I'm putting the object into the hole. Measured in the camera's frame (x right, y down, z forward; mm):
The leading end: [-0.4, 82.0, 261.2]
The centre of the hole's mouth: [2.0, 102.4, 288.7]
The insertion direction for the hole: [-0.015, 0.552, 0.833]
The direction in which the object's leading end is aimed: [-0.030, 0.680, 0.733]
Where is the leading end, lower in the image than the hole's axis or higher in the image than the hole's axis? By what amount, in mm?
2 mm higher
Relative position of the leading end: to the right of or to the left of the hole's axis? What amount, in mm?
3 mm left
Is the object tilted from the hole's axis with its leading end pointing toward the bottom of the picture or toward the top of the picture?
down
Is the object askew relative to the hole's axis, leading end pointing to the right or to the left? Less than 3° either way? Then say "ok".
ok
